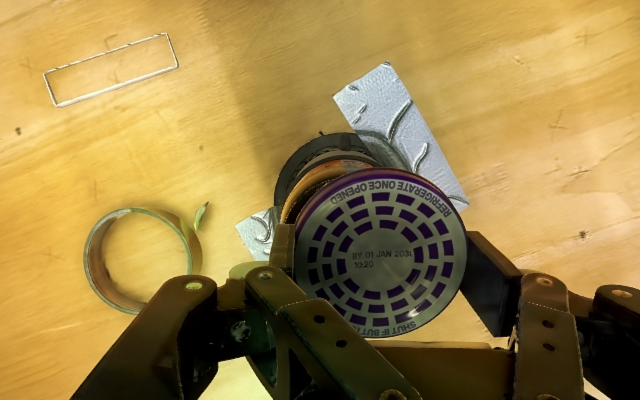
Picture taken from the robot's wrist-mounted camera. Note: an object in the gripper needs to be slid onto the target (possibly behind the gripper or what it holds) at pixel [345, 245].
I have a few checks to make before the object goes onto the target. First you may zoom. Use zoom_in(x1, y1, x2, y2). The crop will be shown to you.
zoom_in(260, 70, 550, 360)
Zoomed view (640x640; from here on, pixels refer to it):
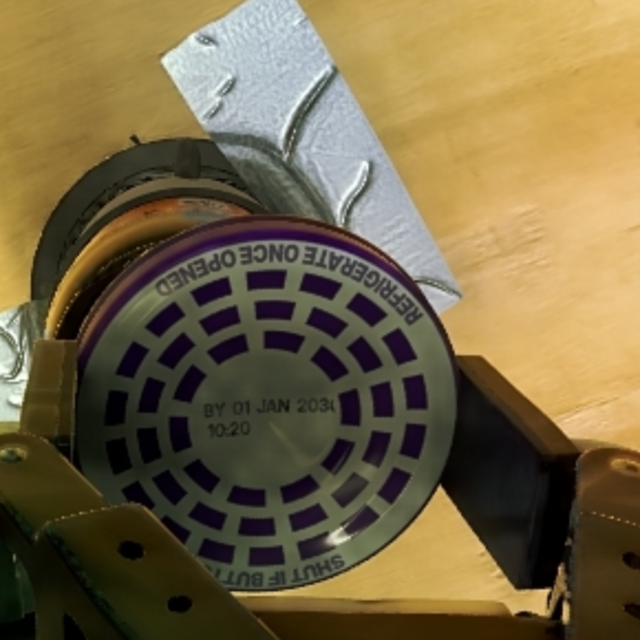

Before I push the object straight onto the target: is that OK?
Not yet. Swing the object's rear end 5° to the left and 10° toward the top of the picture, pivoting on its leading end. Shift the object 11 mm to the left and 7 mm toward the bottom of the picture. Then push it straight on.
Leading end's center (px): (257,401)
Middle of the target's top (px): (189,387)
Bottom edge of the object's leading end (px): (249,568)
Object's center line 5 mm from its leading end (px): (262,413)
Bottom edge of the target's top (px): (187,523)
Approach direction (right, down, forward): [0.04, -0.14, 0.99]
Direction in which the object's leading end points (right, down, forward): [-0.04, -0.30, 0.95]
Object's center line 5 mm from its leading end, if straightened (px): (259,408)
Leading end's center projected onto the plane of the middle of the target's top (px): (242,357)
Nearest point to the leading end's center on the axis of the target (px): (192,438)
